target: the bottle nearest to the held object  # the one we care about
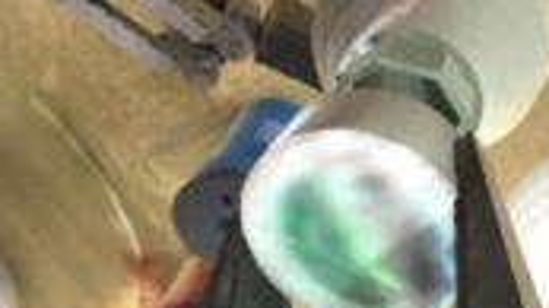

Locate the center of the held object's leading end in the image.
[377, 184]

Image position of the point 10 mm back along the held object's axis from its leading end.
[361, 223]

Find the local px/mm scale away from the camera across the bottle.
5.3

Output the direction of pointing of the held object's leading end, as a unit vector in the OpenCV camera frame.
[0.21, -0.48, 0.85]

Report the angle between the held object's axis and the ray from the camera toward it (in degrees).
33°

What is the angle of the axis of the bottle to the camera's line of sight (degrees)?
27°

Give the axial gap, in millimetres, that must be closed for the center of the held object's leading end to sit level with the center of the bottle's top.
19 mm

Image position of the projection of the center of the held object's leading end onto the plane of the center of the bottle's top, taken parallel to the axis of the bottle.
[397, 127]

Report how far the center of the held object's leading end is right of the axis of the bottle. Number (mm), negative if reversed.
0
